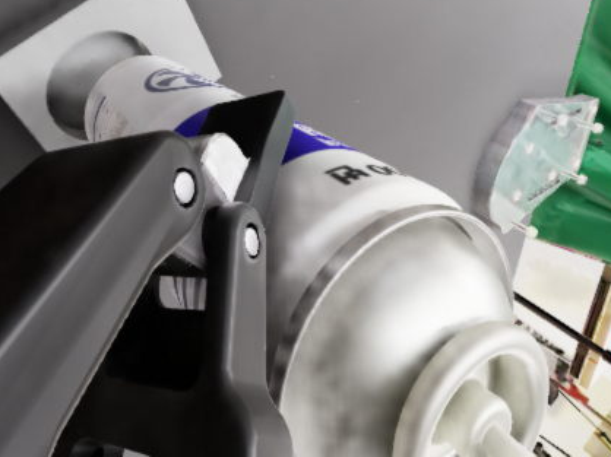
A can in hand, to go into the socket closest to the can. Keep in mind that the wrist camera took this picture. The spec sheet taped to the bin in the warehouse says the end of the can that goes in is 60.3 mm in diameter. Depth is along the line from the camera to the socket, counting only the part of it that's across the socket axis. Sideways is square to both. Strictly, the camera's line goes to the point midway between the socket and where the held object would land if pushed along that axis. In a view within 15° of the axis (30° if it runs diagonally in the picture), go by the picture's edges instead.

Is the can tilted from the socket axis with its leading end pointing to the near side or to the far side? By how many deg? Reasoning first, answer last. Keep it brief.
If it were straight, the can would be seen about 35° from end-on
It's seen about 23° from end-on
Its rear end leans 35 - 23 = 12° to the near side, so its leading end points to the far side
Final answer: far side, 12°
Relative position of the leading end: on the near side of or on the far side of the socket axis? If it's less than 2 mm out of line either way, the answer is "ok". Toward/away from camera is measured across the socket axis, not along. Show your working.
Leading end at (140, 110), socket at (105, 87)
Gap along the axis ≈ 13.4 mm
Pushed straight in, it lands at (130, 100)
Its miss has a component of 27.5 px to the far side
Scale that way ≈ 1.59 px/mm
Offset = 27.5 / 1.59 = 17.3 mm
Final answer: far side
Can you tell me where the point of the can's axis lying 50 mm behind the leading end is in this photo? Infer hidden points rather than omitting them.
(175, 142)
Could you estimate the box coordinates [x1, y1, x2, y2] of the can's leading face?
[84, 55, 191, 164]
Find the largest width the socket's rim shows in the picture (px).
119 px
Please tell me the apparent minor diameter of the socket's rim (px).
101 px
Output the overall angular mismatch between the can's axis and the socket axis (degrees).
12°
